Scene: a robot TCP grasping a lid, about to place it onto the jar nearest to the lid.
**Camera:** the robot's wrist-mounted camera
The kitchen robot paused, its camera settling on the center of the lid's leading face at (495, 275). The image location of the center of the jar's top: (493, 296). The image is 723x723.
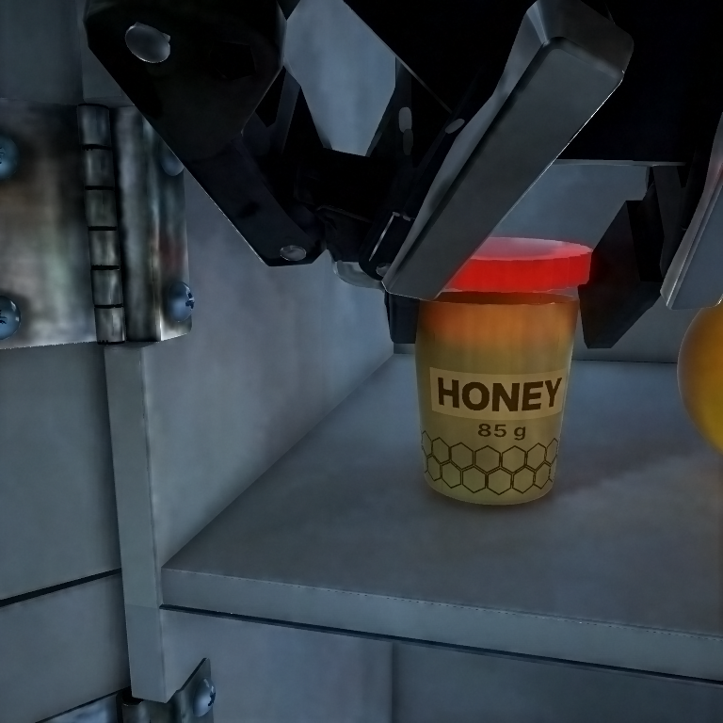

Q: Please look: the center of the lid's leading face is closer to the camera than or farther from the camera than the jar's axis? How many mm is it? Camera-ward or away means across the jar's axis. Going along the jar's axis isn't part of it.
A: Can't tell exactly from this view: probably between 3.0 mm closer and 12.0 mm farther. I'd look again from closer, or from another side.
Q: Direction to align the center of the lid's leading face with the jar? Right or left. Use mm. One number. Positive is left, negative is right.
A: +0.3
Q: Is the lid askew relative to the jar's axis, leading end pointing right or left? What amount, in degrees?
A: 1 deg left
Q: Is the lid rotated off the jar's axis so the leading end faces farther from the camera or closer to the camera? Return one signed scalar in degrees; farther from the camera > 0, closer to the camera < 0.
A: +7
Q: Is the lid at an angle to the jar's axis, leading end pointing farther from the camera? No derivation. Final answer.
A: yes
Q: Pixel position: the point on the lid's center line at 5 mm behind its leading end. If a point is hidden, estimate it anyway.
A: (495, 257)
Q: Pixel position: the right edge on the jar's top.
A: (580, 297)
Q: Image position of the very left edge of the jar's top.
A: (410, 295)
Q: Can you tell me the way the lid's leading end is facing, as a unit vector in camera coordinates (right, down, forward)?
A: [0.01, 0.95, 0.30]
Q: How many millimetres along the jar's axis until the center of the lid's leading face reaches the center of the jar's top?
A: 5.7 mm
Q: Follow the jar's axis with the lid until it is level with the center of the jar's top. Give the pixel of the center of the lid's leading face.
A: (494, 295)
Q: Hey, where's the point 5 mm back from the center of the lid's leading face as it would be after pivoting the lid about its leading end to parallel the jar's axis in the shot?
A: (495, 256)
